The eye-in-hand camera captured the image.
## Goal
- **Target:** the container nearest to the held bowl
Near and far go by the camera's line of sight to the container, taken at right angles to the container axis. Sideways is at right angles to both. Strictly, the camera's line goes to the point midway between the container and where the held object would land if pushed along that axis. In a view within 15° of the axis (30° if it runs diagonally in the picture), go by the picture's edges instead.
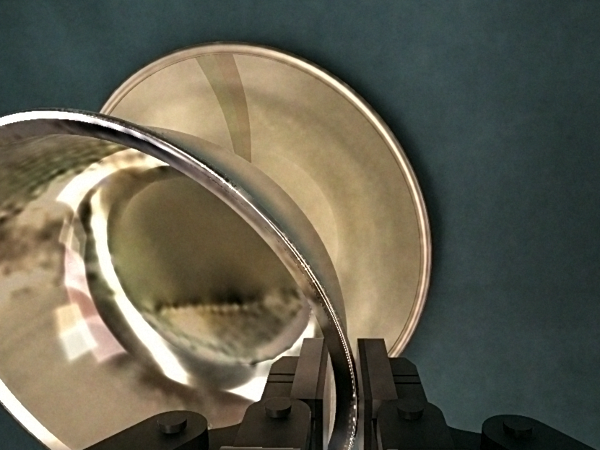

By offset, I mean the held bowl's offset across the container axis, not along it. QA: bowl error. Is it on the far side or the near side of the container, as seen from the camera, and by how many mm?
Far side, 1 mm
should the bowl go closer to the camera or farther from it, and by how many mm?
closer to the camera, 1 mm
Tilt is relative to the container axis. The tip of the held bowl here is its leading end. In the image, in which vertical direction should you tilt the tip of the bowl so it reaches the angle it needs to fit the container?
Down
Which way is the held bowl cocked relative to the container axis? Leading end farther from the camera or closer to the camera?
closer
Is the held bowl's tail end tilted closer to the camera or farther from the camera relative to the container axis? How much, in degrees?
9° farther
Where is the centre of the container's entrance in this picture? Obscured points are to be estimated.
(237, 248)
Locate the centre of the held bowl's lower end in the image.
(207, 272)
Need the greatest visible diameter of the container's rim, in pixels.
372
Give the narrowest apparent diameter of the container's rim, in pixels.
318
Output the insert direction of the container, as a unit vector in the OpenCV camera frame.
[0.29, -0.34, 0.89]
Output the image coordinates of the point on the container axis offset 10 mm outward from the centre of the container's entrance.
(224, 256)
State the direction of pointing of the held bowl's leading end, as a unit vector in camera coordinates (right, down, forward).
[0.34, -0.49, 0.80]
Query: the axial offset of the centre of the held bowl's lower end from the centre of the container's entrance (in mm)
23
